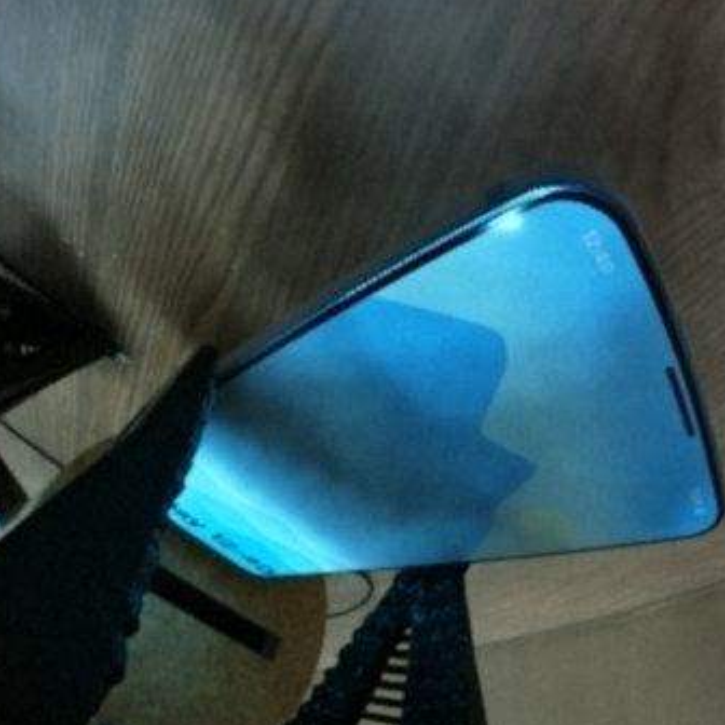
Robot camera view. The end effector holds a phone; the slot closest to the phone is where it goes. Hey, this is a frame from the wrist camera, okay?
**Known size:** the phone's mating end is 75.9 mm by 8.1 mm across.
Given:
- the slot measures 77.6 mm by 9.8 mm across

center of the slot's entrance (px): (194, 602)
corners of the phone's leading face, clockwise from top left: (113, 455), (255, 554), (247, 572), (102, 474)
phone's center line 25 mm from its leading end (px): (219, 507)
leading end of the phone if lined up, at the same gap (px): (218, 602)
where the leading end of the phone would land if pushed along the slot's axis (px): (162, 523)
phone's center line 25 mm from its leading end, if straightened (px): (220, 505)
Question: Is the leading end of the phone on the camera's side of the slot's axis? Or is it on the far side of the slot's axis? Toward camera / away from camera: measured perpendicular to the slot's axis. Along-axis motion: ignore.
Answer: camera's side
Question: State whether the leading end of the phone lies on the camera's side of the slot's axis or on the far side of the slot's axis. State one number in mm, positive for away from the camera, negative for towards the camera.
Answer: -9
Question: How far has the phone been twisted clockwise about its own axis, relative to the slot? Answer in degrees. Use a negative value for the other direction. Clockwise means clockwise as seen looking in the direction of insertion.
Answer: 0
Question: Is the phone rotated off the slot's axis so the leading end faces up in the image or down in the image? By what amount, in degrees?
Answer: 1° up
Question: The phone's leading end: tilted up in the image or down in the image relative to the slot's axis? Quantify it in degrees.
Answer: 1° up
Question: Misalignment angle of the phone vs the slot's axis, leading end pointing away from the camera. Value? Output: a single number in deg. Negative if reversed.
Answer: +2
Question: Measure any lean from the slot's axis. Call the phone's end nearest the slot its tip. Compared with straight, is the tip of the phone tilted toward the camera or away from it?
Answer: The tip is tilted 2° away from the camera.
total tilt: 2°
